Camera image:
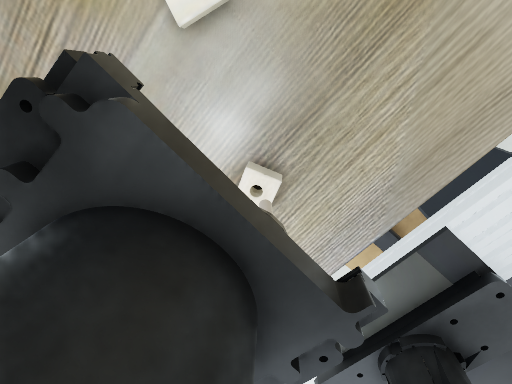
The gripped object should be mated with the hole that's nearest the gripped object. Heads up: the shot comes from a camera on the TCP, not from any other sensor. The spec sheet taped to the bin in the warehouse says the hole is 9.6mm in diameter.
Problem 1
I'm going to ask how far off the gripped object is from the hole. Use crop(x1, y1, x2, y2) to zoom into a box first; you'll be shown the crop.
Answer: crop(230, 140, 330, 240)
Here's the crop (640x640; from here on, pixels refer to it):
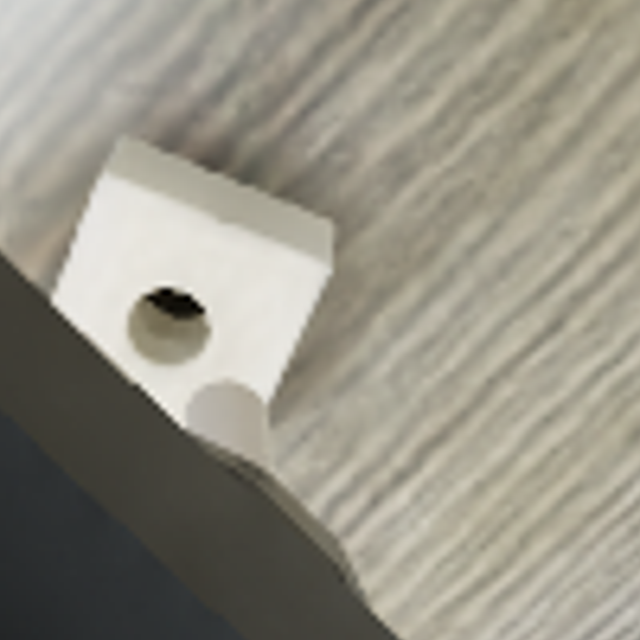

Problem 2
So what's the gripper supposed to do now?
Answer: Tilt the gripped object's rear end 7 degrees left, pivoting on its leading end. Shift the gripped object 8.6 mm left and 2.6 mm away from the camera. Then slide it straight in.
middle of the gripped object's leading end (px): (225, 414)
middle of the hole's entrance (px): (167, 328)
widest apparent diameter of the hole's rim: 83 px
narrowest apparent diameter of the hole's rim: 76 px
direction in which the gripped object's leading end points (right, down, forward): [0.01, -0.44, 0.90]
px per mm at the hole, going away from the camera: 7.8
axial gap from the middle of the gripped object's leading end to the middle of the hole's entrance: 23.9 mm
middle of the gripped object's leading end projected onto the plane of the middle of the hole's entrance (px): (244, 327)
